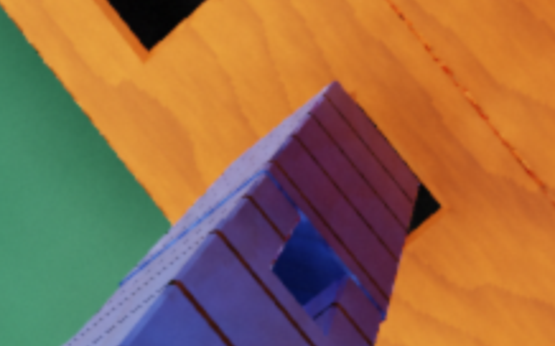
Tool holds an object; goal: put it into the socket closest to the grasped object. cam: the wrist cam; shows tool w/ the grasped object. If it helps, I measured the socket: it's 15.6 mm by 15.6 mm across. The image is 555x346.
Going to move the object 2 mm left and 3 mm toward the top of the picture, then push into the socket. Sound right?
Not yet. That move goes the wrong way. Swing the object's tail end 10° left and 9° toward the top of the picture, pivoting on its leading end. Roll it 2° counterclockwise, as seen from its tail end. Move the object 2 mm left and 3 mm toward the bottom of the picture. Then slide it straight in.
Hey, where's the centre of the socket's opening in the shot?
(345, 197)
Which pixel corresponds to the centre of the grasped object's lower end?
(326, 172)
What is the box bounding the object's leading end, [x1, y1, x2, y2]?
[232, 78, 421, 265]
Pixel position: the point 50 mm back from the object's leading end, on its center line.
(269, 272)
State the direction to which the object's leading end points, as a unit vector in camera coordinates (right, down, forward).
[0.06, -0.18, 0.98]
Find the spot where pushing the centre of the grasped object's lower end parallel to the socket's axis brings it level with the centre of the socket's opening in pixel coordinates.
(364, 174)
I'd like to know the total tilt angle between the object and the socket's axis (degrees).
14°
